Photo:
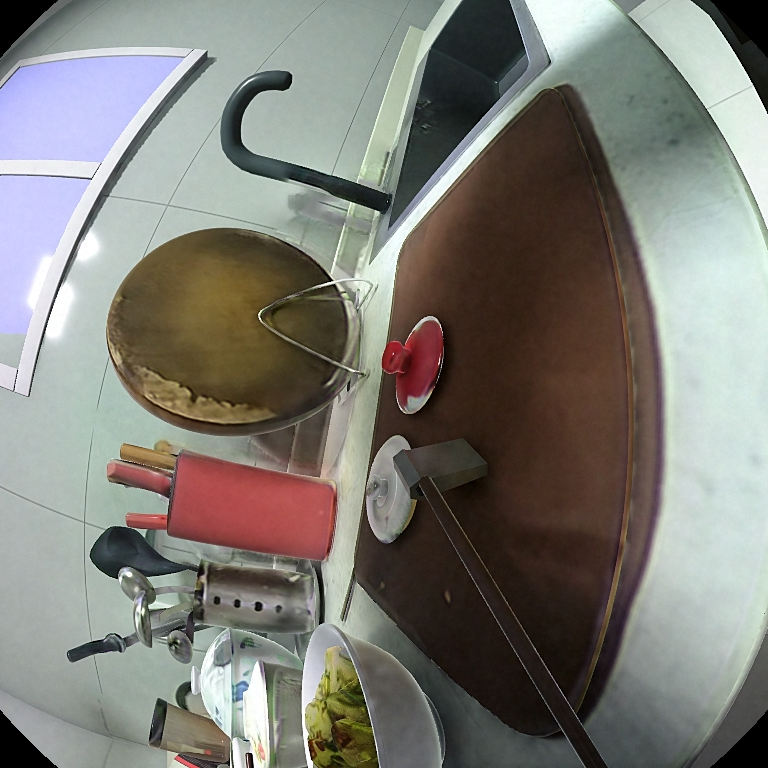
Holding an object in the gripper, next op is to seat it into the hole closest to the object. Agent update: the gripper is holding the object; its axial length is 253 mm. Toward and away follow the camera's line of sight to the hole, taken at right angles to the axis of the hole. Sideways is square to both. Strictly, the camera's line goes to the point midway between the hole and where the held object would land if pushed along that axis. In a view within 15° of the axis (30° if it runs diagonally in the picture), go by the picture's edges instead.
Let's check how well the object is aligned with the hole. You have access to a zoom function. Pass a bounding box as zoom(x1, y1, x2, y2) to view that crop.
zoom(380, 440, 480, 540)
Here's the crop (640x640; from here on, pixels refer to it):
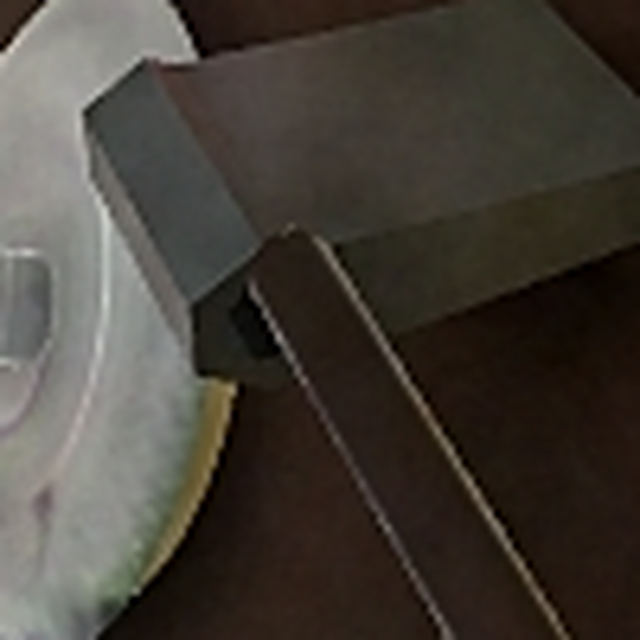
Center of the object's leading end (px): (279, 251)
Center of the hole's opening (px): (270, 320)
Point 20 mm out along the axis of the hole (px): (366, 479)
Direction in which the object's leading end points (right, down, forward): [-0.20, -0.29, 0.93]
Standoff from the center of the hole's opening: 2 mm
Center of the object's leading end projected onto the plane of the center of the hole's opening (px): (272, 239)
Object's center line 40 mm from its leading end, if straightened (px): (501, 599)
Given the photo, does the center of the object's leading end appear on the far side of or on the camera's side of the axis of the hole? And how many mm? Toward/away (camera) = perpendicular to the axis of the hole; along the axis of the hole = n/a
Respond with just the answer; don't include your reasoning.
Camera's side, 7 mm
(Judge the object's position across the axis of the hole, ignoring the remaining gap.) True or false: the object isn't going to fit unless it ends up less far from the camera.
False
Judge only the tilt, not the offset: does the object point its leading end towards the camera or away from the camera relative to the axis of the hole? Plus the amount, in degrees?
Away, 3 degrees
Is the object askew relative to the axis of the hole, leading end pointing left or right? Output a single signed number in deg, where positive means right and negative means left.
2
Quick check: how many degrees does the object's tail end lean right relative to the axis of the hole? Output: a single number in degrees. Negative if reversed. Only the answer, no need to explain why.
-2
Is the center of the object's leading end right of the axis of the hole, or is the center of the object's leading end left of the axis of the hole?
Right
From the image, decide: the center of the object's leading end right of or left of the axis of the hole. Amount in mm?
Right, 3 mm
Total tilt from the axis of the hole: 3 degrees
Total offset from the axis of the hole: 8 mm
